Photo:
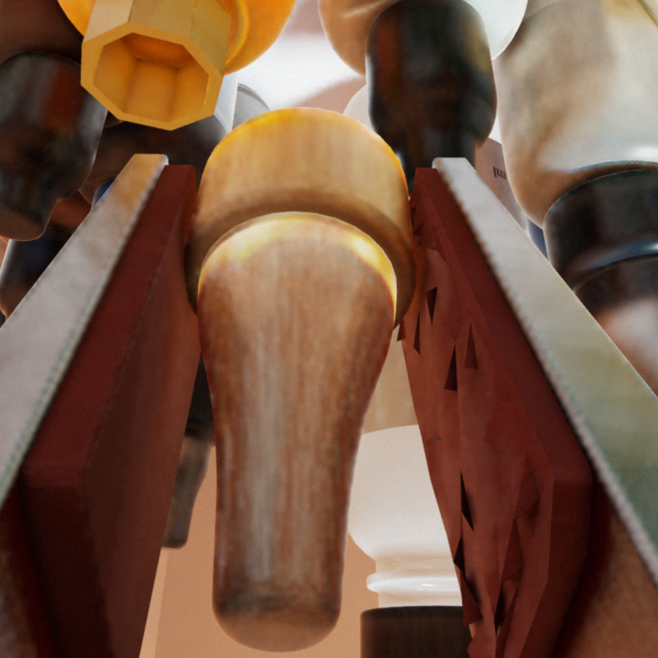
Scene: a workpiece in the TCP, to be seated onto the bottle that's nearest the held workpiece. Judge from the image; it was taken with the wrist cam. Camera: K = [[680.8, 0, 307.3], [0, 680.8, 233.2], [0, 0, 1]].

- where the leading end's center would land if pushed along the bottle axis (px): [308, 94]
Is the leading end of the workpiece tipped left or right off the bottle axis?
right
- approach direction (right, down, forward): [0.03, -0.84, 0.55]
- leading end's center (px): [304, 198]
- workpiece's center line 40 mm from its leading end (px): [281, 552]
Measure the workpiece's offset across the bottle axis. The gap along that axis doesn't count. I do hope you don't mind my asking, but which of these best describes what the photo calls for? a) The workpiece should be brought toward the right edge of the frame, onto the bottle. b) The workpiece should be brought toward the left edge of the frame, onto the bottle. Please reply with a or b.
b
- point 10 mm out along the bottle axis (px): [136, 143]
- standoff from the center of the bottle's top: 16 mm
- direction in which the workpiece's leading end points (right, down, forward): [0.03, -0.61, 0.79]
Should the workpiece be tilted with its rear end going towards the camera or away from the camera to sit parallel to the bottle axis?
away
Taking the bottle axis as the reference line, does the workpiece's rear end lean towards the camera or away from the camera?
towards
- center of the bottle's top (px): [150, 80]
